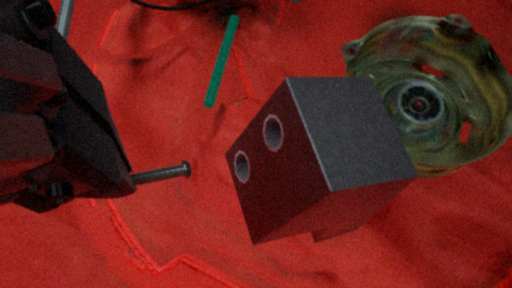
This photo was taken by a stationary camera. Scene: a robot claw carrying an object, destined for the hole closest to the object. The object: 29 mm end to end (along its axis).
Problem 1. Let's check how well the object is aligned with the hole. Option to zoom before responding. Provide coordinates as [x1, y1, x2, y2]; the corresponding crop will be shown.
[90, 50, 250, 210]
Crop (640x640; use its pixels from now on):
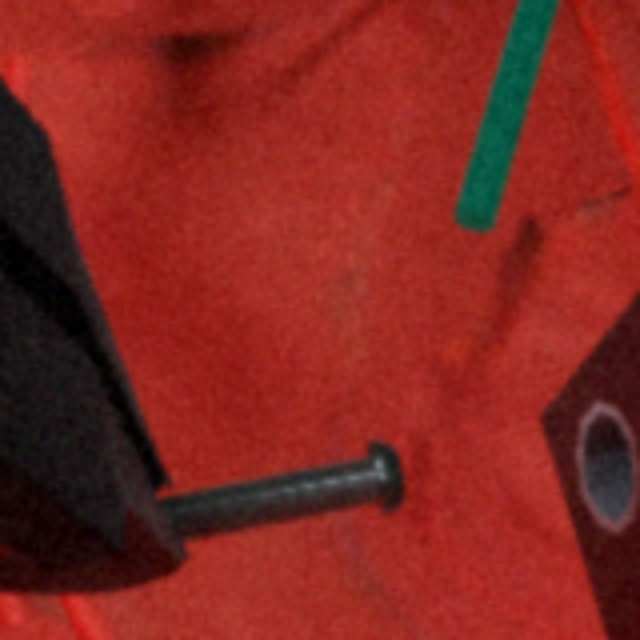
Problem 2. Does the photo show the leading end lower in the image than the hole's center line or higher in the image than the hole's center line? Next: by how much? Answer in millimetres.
1.6 mm higher
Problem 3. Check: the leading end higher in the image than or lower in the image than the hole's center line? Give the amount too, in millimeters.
1.6 mm higher
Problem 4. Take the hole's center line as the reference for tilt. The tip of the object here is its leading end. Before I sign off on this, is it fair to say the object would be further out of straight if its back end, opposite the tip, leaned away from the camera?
Yes
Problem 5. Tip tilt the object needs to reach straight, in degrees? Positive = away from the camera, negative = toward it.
+14°
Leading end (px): [403, 473]
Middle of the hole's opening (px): [607, 467]
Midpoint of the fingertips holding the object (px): [164, 533]
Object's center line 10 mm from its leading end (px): [283, 498]
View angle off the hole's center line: 62°
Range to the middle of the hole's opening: 14.8 cm
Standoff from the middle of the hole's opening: 19.0 mm
